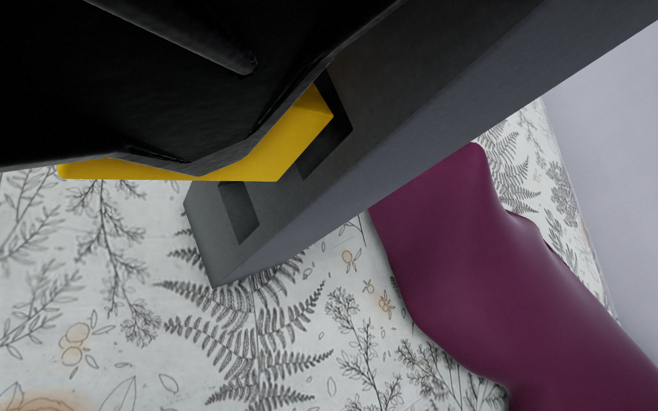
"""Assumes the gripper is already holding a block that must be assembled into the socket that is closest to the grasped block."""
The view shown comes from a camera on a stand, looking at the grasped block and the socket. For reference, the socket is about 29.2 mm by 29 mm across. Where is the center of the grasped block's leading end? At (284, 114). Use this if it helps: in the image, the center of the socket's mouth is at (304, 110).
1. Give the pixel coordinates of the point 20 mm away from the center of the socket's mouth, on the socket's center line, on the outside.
(234, 118)
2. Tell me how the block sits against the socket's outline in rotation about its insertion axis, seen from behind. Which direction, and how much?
Counterclockwise, 11 degrees
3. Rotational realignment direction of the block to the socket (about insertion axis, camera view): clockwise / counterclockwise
clockwise
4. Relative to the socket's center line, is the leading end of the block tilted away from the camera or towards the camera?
away
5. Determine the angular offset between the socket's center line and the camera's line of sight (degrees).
57
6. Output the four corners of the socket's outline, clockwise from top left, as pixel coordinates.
(307, 26), (353, 129), (302, 181), (267, 96)
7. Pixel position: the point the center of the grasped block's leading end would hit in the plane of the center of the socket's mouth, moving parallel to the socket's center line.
(304, 112)
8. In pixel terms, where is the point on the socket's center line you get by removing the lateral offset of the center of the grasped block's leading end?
(284, 113)
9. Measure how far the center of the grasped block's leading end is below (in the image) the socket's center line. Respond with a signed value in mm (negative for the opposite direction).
0
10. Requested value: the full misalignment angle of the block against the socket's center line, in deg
18
